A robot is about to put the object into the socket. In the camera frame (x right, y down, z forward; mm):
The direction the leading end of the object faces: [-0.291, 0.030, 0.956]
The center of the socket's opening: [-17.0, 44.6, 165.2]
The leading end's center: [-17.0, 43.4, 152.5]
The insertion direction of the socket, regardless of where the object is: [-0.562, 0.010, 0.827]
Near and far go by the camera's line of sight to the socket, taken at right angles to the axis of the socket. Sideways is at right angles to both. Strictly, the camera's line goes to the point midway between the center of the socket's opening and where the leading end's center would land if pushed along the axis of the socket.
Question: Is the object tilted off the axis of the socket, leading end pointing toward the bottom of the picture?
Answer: no

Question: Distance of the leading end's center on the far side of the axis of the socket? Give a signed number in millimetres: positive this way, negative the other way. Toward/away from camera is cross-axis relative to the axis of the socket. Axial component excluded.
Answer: -6.8

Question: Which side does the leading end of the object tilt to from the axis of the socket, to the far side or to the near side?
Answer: far side
